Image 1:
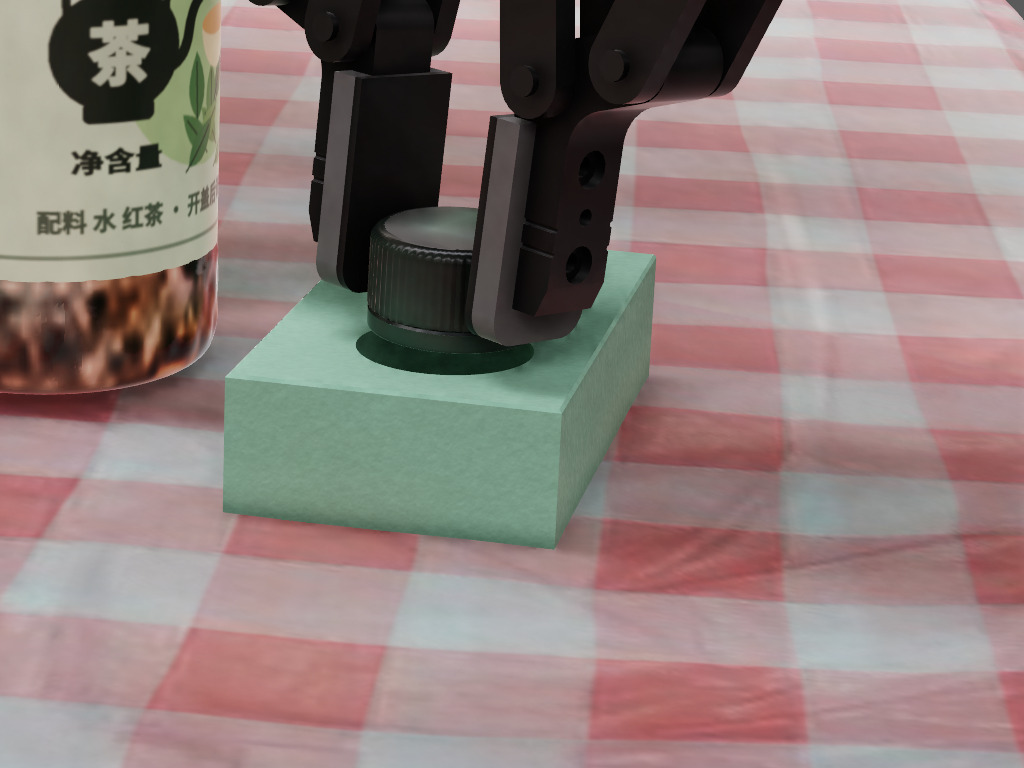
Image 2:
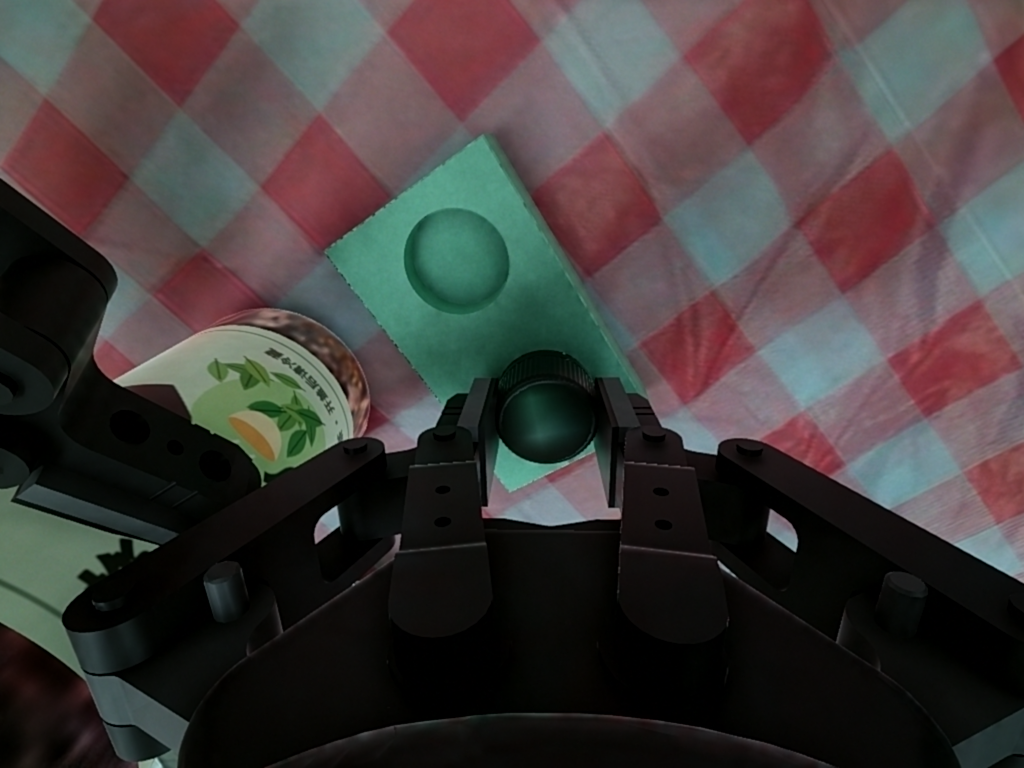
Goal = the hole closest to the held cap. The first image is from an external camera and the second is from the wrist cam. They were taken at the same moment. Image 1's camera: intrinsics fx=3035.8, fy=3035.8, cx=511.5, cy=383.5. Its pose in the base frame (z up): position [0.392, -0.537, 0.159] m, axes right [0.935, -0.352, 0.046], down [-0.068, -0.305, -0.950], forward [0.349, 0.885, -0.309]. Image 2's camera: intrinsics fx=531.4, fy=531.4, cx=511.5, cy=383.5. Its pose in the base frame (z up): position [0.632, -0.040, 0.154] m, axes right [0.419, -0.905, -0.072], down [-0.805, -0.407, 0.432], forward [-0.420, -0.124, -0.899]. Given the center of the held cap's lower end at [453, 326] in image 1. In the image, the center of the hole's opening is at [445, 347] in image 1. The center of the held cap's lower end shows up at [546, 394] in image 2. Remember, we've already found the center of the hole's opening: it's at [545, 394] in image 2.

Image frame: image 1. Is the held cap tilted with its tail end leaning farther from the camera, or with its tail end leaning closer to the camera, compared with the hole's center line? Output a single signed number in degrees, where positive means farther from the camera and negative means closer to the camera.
-1
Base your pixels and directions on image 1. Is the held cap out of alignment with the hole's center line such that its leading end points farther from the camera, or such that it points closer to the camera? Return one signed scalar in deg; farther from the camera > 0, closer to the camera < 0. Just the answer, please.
+1
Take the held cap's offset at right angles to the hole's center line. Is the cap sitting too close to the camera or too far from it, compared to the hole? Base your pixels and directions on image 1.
Too far
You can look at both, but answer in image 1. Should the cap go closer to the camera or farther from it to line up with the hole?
Closer
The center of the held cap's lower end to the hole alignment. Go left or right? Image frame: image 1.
left
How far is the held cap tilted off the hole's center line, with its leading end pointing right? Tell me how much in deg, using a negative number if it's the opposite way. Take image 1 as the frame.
0
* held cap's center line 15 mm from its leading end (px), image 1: [457, 242]
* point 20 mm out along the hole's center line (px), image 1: [449, 234]
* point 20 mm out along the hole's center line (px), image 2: [544, 426]
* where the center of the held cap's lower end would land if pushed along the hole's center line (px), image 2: [546, 389]
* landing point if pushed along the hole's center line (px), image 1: [452, 346]
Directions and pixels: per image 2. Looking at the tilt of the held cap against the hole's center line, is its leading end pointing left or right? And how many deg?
left, 1 deg
